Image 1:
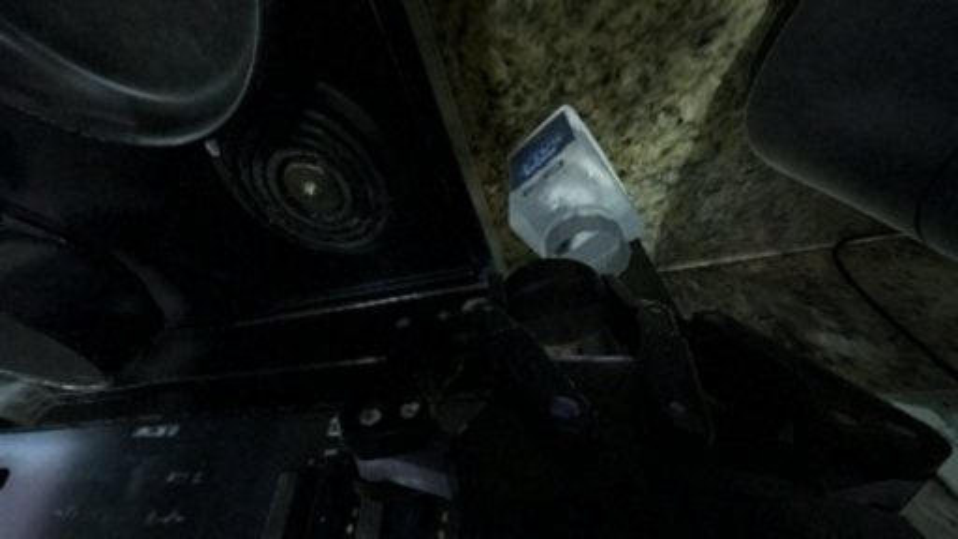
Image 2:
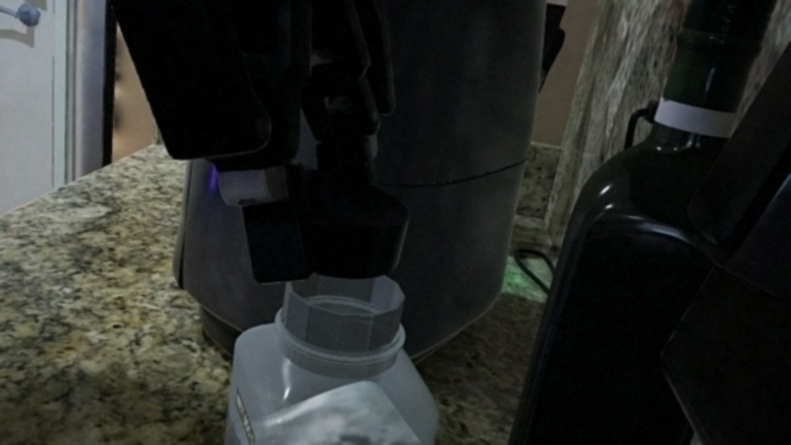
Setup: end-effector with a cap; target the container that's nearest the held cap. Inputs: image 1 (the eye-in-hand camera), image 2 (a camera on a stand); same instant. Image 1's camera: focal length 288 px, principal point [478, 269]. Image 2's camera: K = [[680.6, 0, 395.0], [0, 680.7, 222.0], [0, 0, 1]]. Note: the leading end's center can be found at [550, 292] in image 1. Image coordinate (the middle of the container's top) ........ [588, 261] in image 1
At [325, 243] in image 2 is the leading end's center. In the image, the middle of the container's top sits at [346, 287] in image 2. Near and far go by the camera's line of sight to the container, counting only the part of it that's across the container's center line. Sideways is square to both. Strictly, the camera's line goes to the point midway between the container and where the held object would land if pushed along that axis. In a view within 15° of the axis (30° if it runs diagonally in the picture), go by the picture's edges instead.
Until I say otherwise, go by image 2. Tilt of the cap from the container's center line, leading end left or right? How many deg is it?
4.7 deg left

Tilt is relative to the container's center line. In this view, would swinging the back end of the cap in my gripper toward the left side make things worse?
No

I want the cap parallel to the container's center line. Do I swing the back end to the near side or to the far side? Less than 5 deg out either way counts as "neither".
neither

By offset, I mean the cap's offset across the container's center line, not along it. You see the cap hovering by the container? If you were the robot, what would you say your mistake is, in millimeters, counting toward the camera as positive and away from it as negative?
+24 mm

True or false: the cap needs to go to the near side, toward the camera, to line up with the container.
False

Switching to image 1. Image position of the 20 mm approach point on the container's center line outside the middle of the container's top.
[595, 284]

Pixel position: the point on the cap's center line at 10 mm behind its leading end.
[552, 306]

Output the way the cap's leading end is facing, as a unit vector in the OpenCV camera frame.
[0.05, -0.74, 0.68]

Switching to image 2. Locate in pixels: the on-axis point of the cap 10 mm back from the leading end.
[331, 219]

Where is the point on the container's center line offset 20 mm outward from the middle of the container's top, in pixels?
[353, 242]

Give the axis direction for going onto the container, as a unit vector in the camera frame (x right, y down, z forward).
[-0.17, 0.93, 0.33]

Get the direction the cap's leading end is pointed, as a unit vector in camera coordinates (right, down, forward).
[-0.25, 0.91, 0.33]

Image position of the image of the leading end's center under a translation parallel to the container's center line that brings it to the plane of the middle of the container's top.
[315, 310]

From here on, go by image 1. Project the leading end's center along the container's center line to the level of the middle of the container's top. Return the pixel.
[545, 259]

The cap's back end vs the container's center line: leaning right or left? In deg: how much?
0.6 deg left

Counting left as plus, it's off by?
25 mm
